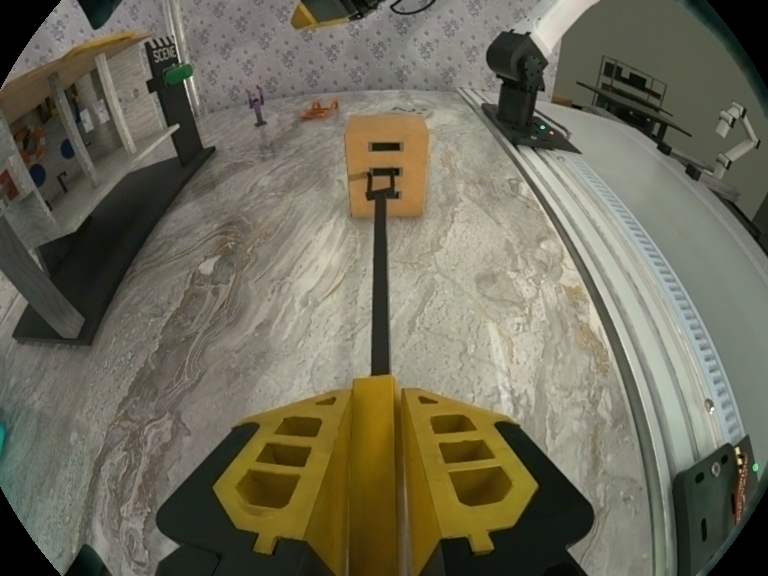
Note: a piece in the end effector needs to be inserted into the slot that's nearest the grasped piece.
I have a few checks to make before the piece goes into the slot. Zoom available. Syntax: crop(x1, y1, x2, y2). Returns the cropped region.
crop(340, 130, 440, 230)
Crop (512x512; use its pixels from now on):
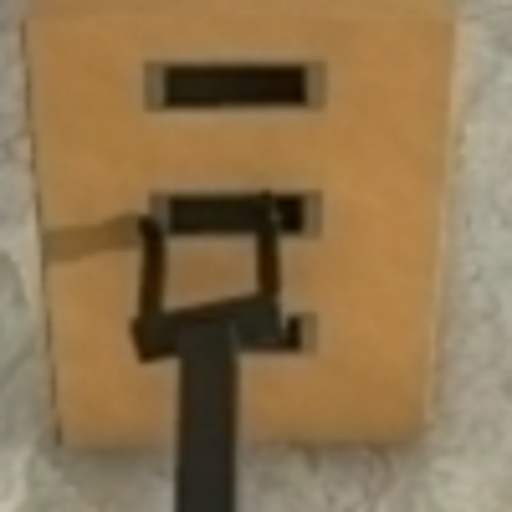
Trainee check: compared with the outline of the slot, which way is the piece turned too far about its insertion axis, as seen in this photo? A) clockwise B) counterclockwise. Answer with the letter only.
B
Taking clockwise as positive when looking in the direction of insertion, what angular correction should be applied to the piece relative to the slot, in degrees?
12.1°
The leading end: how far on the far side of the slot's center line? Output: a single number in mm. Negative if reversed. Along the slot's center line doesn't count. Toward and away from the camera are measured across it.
0.1
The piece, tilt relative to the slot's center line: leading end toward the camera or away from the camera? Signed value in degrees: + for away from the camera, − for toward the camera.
0.7
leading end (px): [208, 217]
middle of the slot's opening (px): [235, 214]
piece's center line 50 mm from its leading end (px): [208, 401]
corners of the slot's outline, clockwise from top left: [165, 196], [305, 195], [305, 234], [166, 235]
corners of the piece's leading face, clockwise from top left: [138, 214], [270, 187], [278, 221], [147, 247]
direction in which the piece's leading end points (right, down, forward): [-0.01, -0.75, 0.66]
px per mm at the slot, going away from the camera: 6.0
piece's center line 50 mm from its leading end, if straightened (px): [208, 405]
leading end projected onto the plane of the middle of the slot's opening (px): [208, 215]
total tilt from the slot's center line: 0.7°
